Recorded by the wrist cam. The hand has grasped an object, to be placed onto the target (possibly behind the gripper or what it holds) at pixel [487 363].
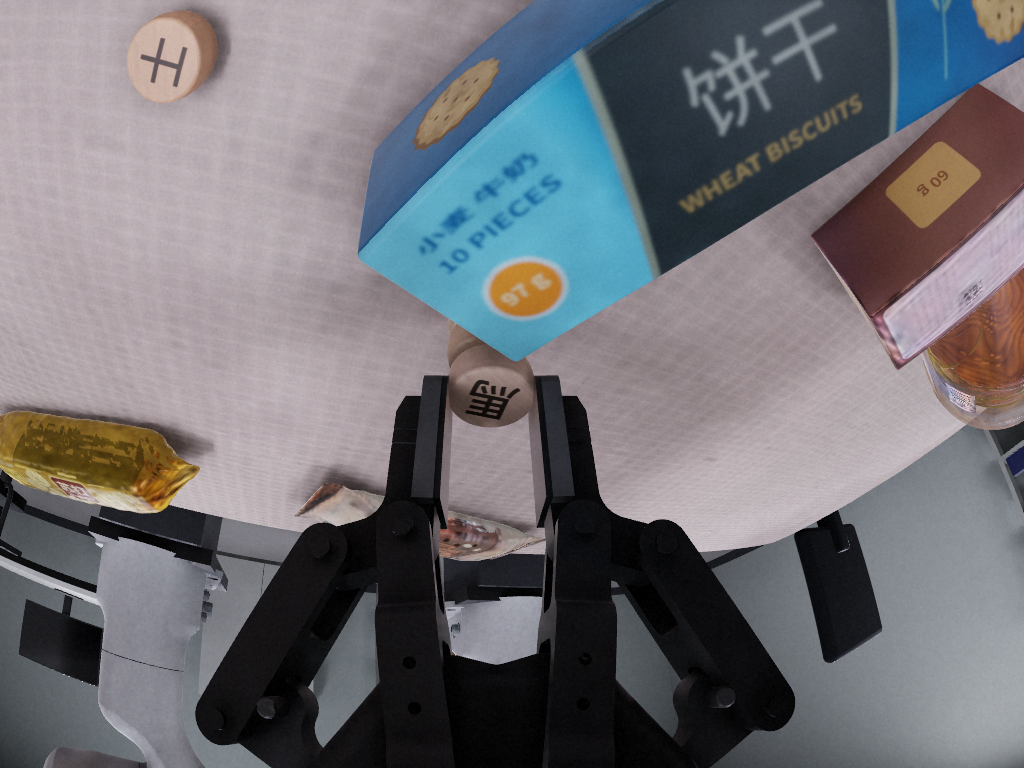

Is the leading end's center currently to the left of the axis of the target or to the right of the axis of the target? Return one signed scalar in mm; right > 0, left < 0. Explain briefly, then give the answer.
Leading end at [490, 374], target at [487, 363]
Gap along the axis ≈ 6.5 mm
Pushed straight on, it lands at [489, 357]
Its miss has a component of 2.2 px right
Scale that way ≈ 3.29 px/mm
Offset = 2.2 / 3.29 = 0.7 mm
So: +0.7
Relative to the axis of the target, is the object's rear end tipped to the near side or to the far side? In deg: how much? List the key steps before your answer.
If it were straight, the object would be seen about 52° from end-on
It's seen about 43° from end-on
Its rear end leans 52 - 43 = 9° to the near side, so its leading end points to the far side
So: near side, 9°
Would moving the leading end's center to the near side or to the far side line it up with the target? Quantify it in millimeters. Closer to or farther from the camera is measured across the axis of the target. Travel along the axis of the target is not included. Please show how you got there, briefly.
Leading end at [490, 374], target at [487, 363]
Gap along the axis ≈ 6.5 mm
Pushed straight on, it lands at [489, 357]
Its miss has a component of 5.4 px to the near side
Scale that way ≈ 2.1 px/mm
Offset = 5.4 / 2.1 = 2.6 mm
So: far side, 2.6 mm
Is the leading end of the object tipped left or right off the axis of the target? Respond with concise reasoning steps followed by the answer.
Leading end at [490, 374]
10 mm back along its center line: [491, 399]
If it were straight, that would be at [492, 403]
The difference has a component of 1.0 px left
At about 3.59 px/mm, that's 1.0 / 3.59 = 0.3 mm
Its rear end leans asin(0.3 / 10) = 2° that way, so its leading end points right
So: right
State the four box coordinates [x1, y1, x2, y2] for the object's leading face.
[449, 342, 532, 403]
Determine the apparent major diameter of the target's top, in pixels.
80 px
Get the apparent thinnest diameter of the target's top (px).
51 px
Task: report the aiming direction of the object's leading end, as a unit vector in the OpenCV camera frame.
[-0.05, -0.69, 0.72]
